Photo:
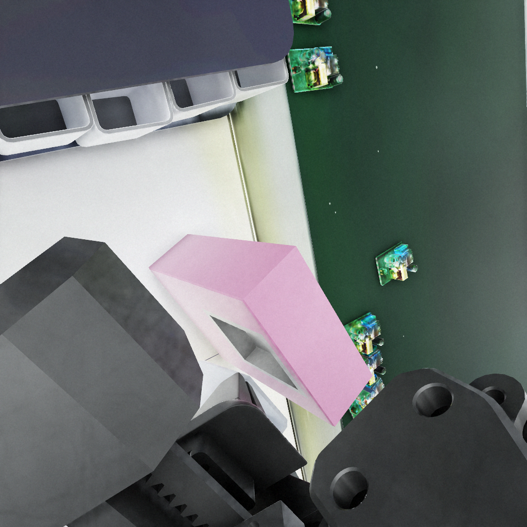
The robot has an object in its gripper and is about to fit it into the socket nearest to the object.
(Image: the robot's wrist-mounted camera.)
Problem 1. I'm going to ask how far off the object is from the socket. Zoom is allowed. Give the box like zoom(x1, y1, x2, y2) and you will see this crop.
zoom(150, 260, 330, 440)
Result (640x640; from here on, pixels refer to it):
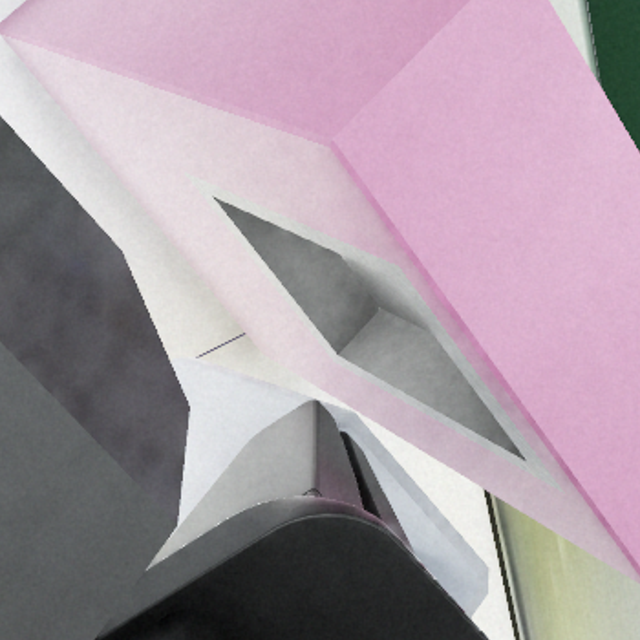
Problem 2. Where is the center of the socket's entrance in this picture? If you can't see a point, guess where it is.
[361, 321]
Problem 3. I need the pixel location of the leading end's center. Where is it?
[331, 454]
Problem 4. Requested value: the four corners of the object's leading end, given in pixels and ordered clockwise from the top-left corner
[188, 350], [348, 404], [495, 574], [318, 494]
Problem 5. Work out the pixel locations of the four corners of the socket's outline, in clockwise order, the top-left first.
[211, 195], [391, 277], [527, 462], [337, 355]
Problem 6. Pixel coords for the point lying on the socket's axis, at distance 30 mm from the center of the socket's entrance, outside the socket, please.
[212, 483]
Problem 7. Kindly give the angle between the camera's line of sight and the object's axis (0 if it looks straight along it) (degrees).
78°
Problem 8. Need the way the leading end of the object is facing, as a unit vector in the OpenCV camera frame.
[0.61, -0.65, 0.45]
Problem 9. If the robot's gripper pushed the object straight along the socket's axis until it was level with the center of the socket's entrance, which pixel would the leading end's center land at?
[399, 378]
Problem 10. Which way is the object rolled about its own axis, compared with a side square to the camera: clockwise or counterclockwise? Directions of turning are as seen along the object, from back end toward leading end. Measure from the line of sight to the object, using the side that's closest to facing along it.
Clockwise
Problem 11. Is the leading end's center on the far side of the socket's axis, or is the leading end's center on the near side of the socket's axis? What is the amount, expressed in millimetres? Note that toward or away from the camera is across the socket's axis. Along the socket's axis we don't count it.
Far side, 10.4 mm
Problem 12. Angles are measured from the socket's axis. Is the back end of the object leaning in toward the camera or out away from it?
toward
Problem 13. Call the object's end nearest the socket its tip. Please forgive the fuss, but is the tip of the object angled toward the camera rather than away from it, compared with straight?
No
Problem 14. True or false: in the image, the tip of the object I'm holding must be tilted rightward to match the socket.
True
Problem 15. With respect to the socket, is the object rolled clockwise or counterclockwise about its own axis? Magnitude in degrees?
Counterclockwise, 7°
